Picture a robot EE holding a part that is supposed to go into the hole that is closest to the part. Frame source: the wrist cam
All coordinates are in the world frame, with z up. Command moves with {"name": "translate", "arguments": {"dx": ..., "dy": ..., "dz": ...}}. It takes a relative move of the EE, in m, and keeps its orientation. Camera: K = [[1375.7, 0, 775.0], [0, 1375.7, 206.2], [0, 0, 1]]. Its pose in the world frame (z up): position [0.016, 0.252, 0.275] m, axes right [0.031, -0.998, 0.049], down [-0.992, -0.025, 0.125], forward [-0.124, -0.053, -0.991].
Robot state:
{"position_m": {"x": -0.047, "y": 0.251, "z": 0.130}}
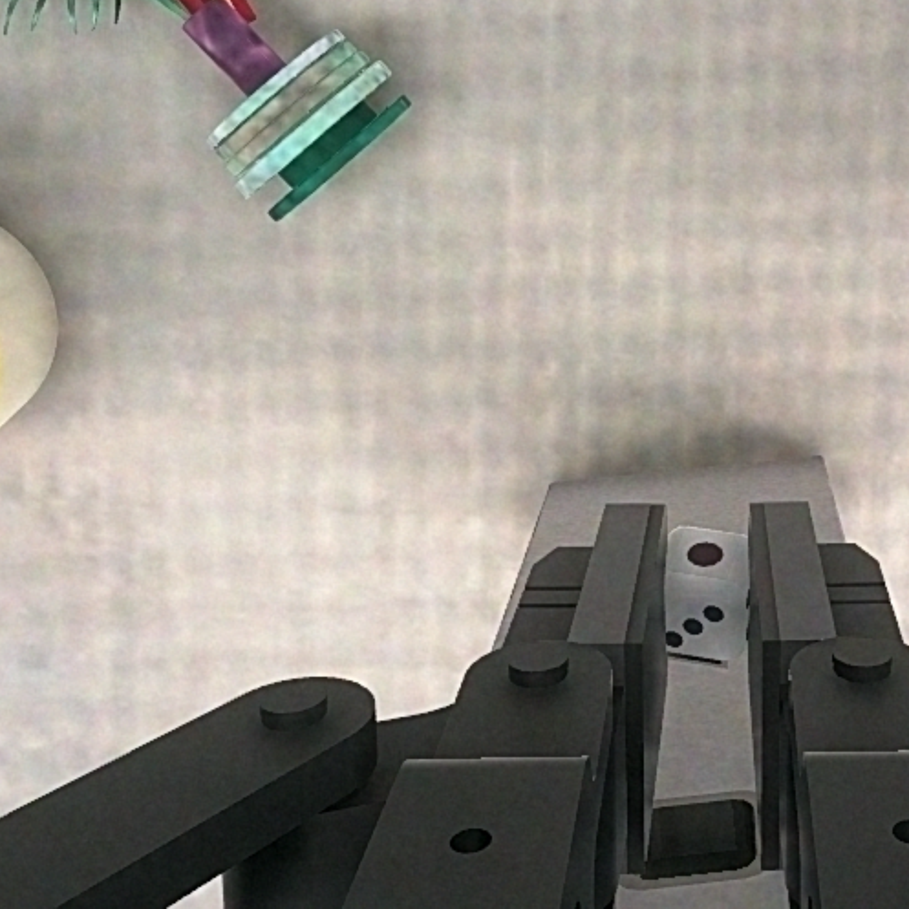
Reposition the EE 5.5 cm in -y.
{"name": "translate", "arguments": {"dx": 0.000, "dy": -0.055, "dz": 0.000}}
